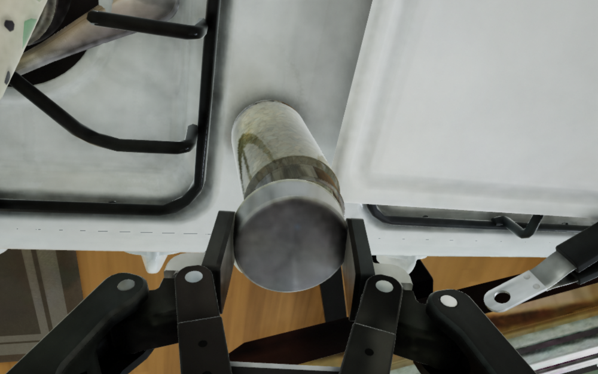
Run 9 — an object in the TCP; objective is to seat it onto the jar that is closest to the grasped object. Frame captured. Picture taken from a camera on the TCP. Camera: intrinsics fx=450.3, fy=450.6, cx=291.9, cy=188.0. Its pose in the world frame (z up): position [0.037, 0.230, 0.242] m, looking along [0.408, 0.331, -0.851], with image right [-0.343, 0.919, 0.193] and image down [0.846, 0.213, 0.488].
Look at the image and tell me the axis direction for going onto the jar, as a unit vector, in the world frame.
[0.00, 0.00, -1.00]
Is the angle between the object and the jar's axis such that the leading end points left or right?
Right
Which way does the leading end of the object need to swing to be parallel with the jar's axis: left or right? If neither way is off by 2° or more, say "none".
Left
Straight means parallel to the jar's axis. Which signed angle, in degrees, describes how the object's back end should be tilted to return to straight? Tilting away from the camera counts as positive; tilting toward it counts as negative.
+3°
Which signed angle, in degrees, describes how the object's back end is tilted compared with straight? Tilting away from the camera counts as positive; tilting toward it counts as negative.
-3°
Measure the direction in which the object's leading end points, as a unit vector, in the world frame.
[0.00, 0.08, -1.00]
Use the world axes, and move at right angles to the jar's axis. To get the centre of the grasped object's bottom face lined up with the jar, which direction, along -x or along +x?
-x
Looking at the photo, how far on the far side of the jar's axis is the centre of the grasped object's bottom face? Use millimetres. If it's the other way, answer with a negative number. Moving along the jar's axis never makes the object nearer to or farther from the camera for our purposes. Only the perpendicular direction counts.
0.7
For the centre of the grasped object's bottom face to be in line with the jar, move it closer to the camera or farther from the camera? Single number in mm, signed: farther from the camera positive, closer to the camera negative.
-0.7
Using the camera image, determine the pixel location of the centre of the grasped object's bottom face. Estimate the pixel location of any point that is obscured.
(288, 228)
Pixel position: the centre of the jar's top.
(299, 218)
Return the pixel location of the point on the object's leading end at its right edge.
(342, 211)
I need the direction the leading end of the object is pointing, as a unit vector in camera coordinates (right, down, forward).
[-0.12, -0.47, 0.88]
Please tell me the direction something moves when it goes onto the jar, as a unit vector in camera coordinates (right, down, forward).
[-0.19, -0.49, 0.85]
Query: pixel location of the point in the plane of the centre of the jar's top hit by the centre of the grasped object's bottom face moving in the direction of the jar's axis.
(287, 224)
